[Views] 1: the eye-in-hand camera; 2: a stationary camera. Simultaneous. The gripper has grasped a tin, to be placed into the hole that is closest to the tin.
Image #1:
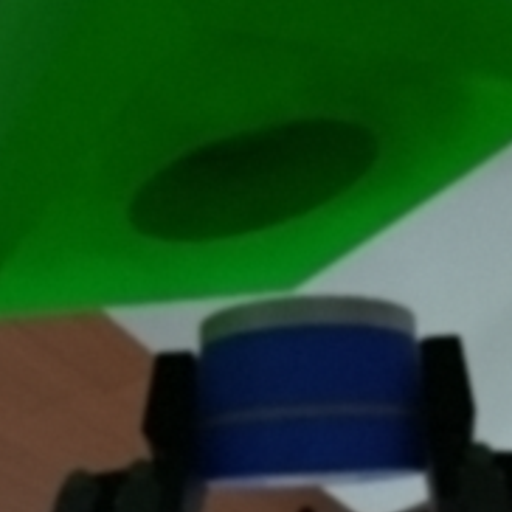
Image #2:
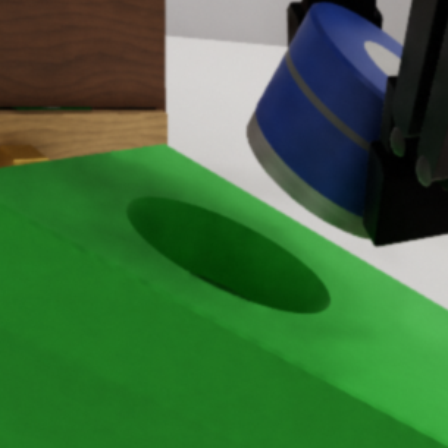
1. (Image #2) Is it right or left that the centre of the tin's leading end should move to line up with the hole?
left

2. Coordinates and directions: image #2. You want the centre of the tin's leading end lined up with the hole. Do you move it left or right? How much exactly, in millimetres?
left, 9.9 mm

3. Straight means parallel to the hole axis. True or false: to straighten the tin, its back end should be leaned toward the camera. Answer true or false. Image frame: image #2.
false

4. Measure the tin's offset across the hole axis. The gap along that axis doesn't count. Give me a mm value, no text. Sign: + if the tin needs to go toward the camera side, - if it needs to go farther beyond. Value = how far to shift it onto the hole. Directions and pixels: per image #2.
8.1

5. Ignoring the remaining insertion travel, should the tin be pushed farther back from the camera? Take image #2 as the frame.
No.

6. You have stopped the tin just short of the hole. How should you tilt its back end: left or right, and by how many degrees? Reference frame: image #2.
Left, 6°

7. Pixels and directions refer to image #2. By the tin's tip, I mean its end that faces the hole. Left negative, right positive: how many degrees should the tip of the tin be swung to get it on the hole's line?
6°
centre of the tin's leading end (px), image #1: (307, 325)
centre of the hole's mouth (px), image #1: (255, 187)
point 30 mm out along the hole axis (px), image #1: (309, 357)
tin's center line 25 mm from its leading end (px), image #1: (314, 469)
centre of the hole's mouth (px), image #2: (236, 254)
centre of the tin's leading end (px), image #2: (328, 177)
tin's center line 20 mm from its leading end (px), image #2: (379, 100)
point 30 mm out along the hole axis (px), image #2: (297, 123)
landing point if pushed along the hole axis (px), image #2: (284, 265)
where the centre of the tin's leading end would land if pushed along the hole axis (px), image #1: (270, 210)

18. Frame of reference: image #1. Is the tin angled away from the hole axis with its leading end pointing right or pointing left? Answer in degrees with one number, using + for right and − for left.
15

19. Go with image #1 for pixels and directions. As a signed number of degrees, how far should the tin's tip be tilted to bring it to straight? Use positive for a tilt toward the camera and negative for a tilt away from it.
+3°

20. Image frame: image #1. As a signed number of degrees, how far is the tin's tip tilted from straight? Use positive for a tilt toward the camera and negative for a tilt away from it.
-3°
